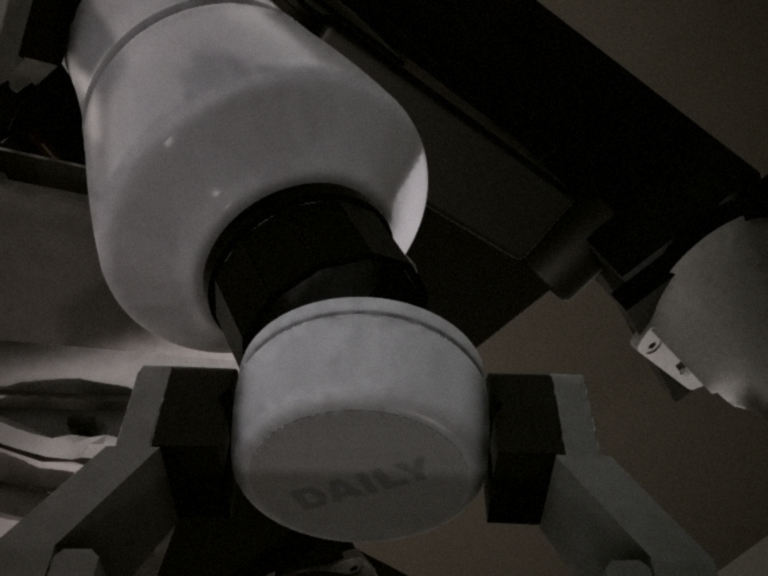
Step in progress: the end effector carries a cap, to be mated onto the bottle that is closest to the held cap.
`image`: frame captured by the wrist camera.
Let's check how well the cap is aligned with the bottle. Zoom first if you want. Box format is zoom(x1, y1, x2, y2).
zoom(130, 110, 570, 550)
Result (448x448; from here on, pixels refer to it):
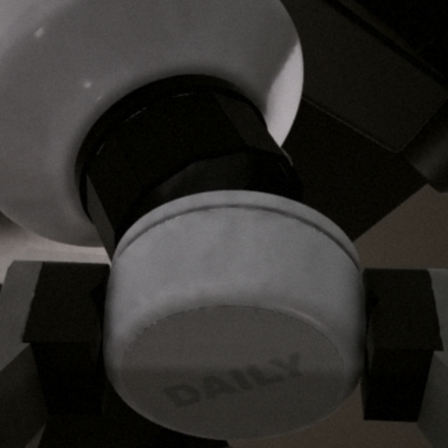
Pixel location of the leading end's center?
(237, 279)
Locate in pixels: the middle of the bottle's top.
(211, 228)
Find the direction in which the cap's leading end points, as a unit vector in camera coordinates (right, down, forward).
[0.01, -0.68, 0.74]
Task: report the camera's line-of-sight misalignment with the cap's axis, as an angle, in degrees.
49 deg
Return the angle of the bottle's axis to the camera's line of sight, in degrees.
50 deg
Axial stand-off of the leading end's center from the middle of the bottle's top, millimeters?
10.0 mm
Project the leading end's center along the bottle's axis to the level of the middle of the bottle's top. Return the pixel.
(213, 237)
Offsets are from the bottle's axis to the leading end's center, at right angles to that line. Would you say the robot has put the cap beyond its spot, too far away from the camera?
Yes
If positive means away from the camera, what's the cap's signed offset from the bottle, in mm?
+2.3 mm
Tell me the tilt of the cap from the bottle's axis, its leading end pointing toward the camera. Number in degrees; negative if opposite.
-10
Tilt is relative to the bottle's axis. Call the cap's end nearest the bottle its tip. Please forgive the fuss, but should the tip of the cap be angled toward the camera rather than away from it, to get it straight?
Yes
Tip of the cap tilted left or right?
Right
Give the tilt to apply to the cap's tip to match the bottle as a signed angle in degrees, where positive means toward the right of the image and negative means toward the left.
-24°
